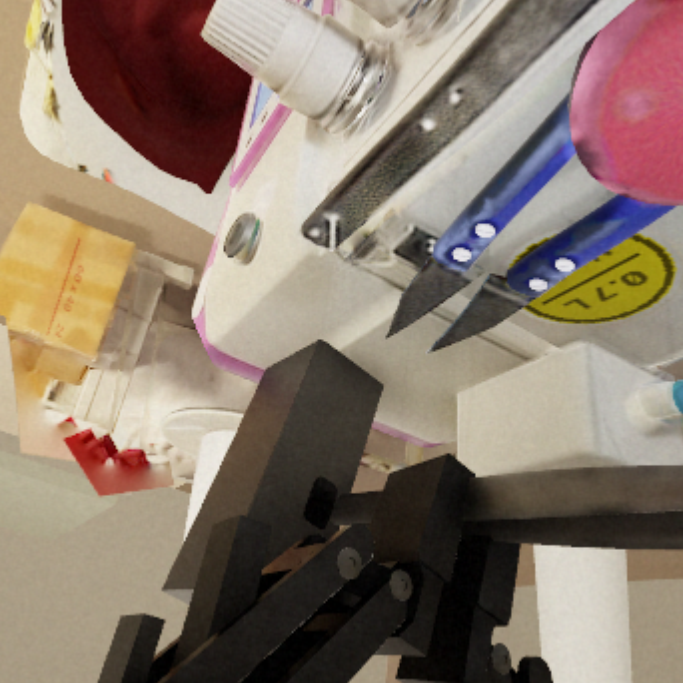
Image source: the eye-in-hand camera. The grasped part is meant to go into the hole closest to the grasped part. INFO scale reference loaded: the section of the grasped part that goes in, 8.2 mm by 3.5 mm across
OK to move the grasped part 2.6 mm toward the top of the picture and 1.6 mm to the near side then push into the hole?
No. Swing the grasped part's tail end 4° toward the top of the picture and 9° to the far side, pivoting on its leading end. Then make that move, and slide it straight in.
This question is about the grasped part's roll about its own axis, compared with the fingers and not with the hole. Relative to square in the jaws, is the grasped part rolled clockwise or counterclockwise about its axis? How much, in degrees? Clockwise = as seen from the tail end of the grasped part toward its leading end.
Counterclockwise, 3°
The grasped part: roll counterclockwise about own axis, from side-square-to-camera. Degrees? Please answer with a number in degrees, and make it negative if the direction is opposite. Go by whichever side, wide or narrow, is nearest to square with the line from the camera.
-29
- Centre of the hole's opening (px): (321, 502)
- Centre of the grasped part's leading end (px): (338, 509)
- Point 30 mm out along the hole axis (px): (395, 486)
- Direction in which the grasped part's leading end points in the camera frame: [-0.45, 0.31, 0.84]
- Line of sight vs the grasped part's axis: 28°
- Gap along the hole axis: 4.7 mm
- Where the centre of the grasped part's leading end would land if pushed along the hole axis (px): (327, 511)
